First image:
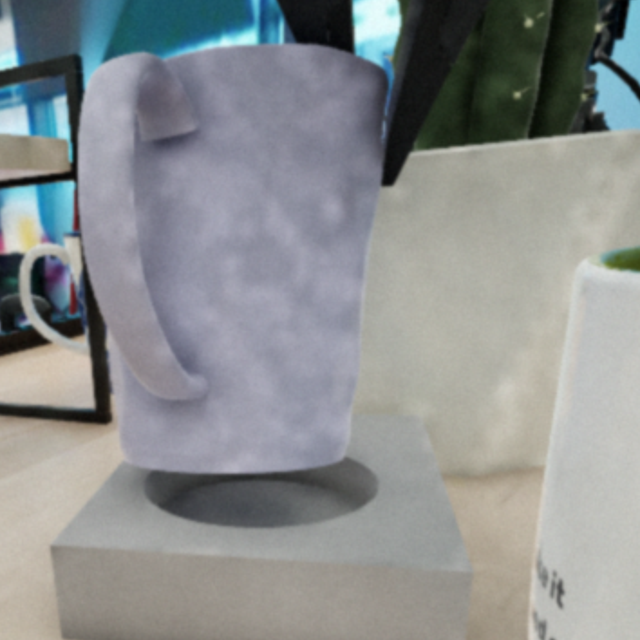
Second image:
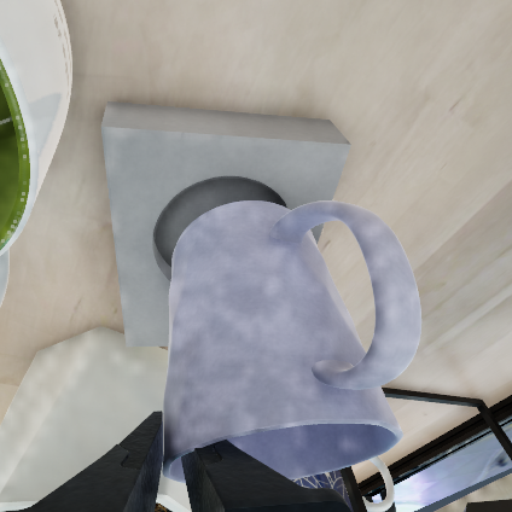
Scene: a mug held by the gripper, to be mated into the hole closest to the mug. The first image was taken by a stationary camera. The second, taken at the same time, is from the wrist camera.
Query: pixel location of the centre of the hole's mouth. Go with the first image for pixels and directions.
[257, 480]

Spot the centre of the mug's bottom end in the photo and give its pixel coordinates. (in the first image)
[231, 455]

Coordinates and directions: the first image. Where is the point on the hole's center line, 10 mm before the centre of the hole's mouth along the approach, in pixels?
[257, 450]

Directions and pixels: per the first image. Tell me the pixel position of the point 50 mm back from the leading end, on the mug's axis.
[231, 291]

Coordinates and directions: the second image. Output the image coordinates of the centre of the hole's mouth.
[224, 245]

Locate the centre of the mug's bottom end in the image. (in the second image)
[242, 256]

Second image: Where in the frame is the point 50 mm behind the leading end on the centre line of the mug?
[258, 341]

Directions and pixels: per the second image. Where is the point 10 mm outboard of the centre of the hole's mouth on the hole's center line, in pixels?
[227, 257]

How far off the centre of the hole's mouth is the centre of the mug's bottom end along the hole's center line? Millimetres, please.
8 mm

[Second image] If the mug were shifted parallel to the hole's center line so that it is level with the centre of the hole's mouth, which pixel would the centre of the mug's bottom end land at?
[240, 247]

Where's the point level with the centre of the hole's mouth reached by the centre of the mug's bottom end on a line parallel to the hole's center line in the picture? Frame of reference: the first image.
[232, 478]

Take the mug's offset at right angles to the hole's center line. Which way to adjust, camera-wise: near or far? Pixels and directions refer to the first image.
Near.

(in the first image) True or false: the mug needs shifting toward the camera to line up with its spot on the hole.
True

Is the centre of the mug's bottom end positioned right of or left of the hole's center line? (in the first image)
left

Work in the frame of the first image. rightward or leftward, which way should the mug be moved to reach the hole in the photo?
rightward

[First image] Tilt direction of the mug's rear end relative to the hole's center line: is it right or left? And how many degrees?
right, 1°

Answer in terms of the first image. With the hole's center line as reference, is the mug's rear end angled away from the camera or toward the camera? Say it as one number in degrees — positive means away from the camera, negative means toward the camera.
11

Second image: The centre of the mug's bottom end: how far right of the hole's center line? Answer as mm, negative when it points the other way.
7

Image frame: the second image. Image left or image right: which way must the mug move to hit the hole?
Image left

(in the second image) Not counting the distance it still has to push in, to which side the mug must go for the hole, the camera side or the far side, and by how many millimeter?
To the camera side, 3 mm.

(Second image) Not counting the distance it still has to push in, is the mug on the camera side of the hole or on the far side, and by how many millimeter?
On the far side, 3 mm.
